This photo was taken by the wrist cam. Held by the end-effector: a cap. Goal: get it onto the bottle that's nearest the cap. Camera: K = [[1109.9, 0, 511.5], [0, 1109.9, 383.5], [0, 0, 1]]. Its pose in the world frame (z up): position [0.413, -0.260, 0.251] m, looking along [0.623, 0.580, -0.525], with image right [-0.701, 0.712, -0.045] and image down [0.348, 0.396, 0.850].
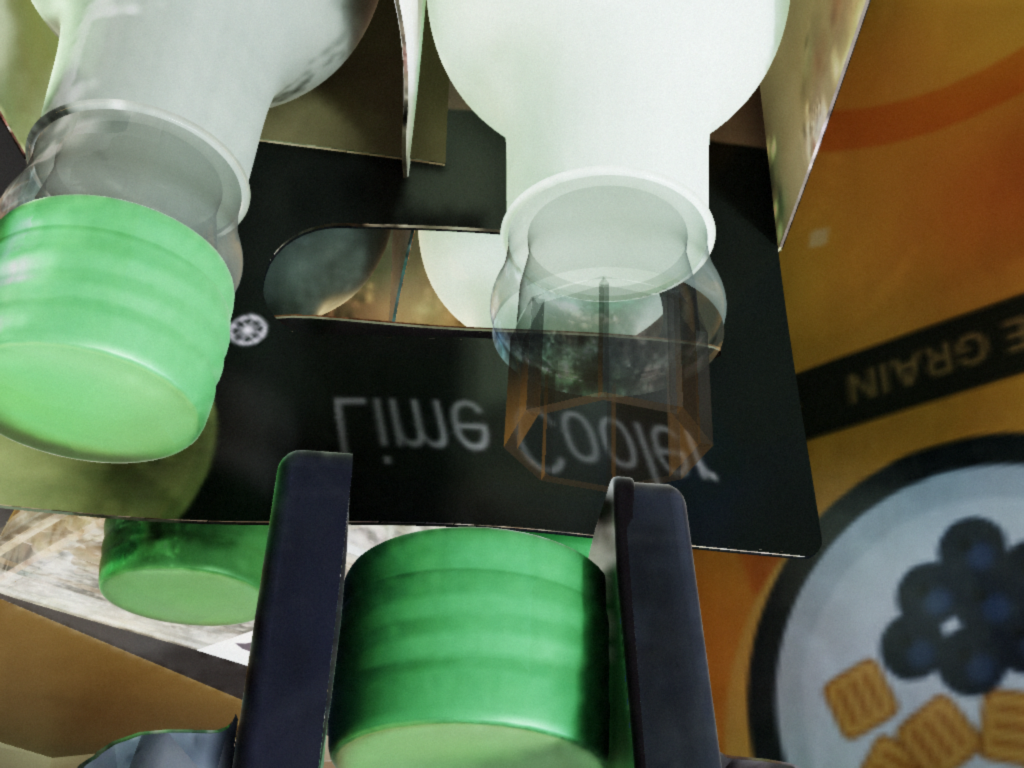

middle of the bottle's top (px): x=607, y=446
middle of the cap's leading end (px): x=479, y=585
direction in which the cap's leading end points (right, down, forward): [0.03, -0.81, 0.59]
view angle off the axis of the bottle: 61°
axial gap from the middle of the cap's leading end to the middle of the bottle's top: 15.0 mm
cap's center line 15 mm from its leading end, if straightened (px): x=469, y=745
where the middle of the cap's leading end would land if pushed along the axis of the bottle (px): x=488, y=447

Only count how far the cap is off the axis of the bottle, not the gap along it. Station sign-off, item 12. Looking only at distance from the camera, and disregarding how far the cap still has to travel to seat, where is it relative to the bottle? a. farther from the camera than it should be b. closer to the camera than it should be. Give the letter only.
a

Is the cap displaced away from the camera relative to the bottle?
Yes

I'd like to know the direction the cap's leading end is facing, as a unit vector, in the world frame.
[0.06, 0.05, -1.00]

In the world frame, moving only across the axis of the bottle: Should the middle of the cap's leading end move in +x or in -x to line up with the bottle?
-x

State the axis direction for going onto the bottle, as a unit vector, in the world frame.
[0.00, 0.00, -1.00]

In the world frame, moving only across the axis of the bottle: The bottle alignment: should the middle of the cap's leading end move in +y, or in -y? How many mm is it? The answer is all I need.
+y, 7.8 mm

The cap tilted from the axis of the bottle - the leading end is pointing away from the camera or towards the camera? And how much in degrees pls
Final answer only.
away, 5°

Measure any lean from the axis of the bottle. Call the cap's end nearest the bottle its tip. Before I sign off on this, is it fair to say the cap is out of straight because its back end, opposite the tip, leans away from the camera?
No

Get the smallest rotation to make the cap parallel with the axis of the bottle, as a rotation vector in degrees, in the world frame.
[-3, 4, 0]
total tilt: 5°
